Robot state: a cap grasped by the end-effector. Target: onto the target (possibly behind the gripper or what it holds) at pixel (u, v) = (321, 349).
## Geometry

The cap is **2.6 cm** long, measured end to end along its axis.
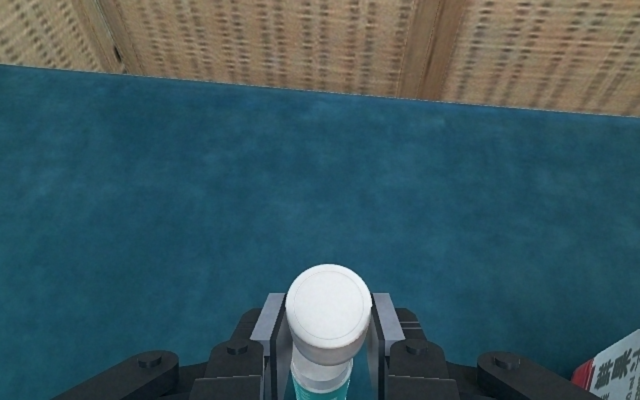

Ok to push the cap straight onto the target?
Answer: No. Swing the cap's rear end 3.9 degrees further from the camera, pivoting on its leading end. Move the cap 2.5 mm to the left and 2.4 mm nearer to the camera. Then slide it straight on.
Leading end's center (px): (328, 327)
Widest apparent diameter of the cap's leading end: 75 px
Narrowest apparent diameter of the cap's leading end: 75 px
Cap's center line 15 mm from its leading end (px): (328, 314)
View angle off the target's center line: 15.9 degrees
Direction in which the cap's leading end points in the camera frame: [0.02, 0.49, 0.87]
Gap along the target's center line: 17.9 mm
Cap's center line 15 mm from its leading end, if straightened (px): (329, 311)
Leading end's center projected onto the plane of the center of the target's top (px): (328, 343)
